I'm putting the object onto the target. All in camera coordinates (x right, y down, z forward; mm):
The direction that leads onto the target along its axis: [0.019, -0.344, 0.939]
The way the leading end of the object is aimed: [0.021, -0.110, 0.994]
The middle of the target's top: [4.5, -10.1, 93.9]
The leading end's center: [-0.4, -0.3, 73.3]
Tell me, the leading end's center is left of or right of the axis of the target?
Left

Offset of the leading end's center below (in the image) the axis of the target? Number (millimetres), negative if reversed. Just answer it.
+2.1

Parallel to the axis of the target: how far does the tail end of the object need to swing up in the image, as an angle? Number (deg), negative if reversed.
-14
